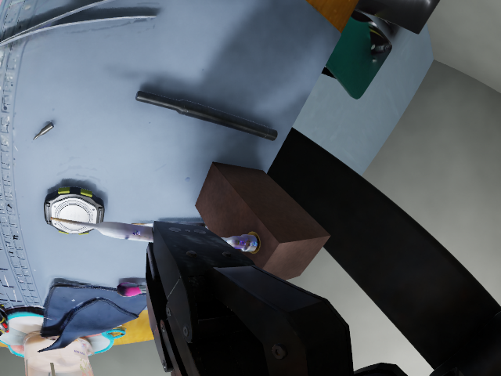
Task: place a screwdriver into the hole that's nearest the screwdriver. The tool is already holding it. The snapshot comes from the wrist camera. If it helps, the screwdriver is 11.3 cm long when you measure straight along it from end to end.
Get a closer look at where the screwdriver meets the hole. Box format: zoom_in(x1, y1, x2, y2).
zoom_in(190, 190, 290, 290)
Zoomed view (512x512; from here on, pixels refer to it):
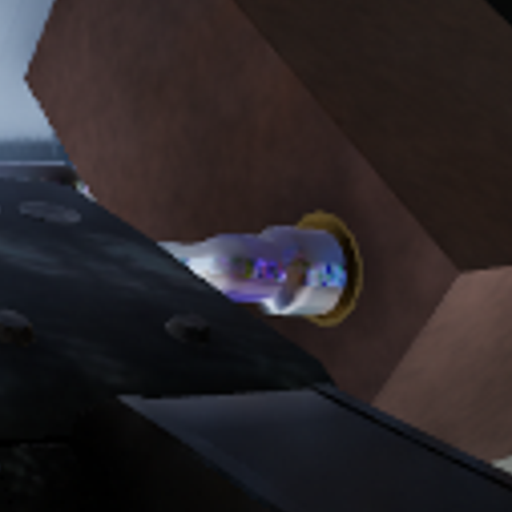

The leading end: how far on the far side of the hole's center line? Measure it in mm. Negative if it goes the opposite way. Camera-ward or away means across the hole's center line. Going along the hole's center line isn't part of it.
-2.0

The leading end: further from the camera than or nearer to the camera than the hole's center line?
nearer

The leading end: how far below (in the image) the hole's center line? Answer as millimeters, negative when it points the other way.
0.4
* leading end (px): (317, 273)
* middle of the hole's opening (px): (321, 268)
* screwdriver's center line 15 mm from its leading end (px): (215, 267)
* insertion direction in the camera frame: [0.75, 0.08, 0.66]
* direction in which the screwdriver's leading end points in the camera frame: [0.77, 0.18, 0.61]
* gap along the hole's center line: 2.5 mm
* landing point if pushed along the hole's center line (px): (332, 271)
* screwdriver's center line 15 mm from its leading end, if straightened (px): (217, 282)
